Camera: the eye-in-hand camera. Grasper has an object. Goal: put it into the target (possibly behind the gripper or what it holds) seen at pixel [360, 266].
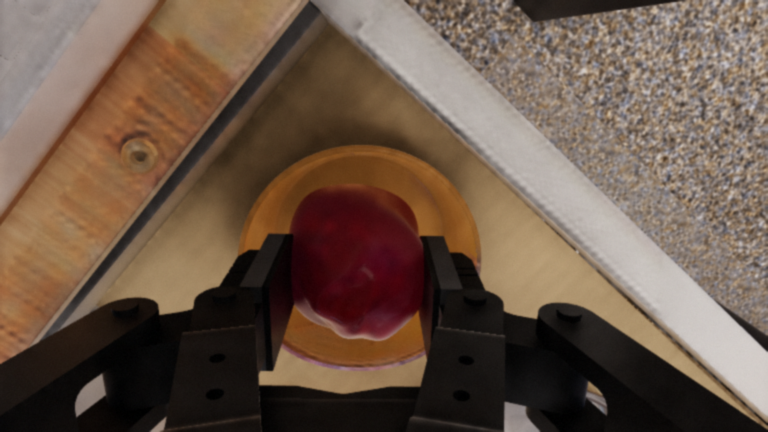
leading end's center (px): [352, 240]
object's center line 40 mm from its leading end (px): [369, 306]
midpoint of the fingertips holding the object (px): [356, 273]
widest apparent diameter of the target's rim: 231 px
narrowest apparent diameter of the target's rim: 213 px
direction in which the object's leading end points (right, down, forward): [-0.16, -0.38, 0.91]
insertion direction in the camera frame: [-0.06, -0.29, 0.95]
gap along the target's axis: 6 mm
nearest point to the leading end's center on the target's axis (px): [361, 273]
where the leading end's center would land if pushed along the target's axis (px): [352, 234]
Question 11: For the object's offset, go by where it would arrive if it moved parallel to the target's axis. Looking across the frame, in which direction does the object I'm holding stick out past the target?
To the left.
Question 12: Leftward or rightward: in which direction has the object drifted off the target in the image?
Leftward
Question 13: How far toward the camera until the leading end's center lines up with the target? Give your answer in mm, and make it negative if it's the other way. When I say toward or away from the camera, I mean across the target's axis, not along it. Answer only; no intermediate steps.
-12
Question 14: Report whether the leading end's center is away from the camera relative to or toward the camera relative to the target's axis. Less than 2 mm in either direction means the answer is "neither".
toward
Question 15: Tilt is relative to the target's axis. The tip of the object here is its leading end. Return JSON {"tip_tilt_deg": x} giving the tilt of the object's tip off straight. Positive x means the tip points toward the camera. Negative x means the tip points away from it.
{"tip_tilt_deg": 6}
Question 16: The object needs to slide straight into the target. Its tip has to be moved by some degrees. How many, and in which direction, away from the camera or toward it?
6 degrees, away from the camera.
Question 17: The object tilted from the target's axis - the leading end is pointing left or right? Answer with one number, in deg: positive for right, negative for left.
-5
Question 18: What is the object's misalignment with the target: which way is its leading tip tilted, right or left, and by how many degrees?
Left, 5 degrees
